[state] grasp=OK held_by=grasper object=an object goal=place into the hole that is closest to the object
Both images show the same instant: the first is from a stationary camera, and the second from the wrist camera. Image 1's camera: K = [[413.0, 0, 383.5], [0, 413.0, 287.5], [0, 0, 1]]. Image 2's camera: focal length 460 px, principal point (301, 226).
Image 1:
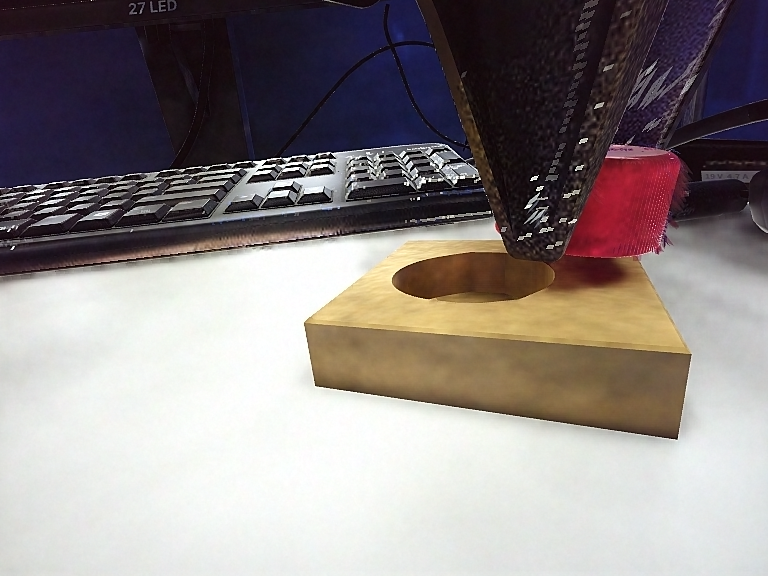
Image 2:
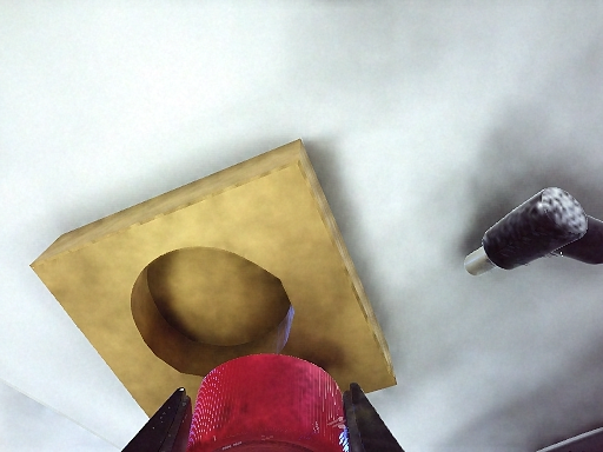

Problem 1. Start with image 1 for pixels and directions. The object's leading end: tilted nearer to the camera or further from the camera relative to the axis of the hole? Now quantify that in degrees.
Further, 3°
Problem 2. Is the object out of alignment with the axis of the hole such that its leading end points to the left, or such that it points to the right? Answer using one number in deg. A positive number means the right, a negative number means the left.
-7
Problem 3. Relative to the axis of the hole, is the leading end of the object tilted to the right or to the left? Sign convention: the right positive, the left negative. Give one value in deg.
-7
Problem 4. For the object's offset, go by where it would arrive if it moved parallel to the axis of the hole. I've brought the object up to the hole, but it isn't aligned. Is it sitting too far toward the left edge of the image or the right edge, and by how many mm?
The right edge, 22 mm
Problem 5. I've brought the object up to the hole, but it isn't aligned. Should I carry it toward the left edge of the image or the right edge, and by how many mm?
The left edge, 22 mm
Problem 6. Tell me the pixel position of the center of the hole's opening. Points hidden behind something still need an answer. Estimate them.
(471, 273)
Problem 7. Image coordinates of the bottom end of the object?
(577, 237)
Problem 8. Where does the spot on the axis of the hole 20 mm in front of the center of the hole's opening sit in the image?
(468, 182)
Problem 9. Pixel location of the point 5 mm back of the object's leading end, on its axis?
(581, 214)
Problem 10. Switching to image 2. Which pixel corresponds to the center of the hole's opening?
(212, 318)
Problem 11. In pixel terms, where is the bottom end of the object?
(273, 400)
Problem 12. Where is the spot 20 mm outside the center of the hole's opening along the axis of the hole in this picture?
(191, 387)
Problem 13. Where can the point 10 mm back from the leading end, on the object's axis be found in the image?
(271, 443)
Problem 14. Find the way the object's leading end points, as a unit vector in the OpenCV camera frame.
[0.00, -0.55, 0.83]
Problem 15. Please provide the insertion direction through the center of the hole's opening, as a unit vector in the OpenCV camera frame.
[0.01, -0.44, 0.90]
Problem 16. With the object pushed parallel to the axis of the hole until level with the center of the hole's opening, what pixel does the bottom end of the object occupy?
(275, 378)
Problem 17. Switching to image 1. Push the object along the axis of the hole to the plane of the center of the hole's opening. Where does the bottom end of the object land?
(575, 267)
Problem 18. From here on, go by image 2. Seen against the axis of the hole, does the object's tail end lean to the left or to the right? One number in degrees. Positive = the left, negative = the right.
-2
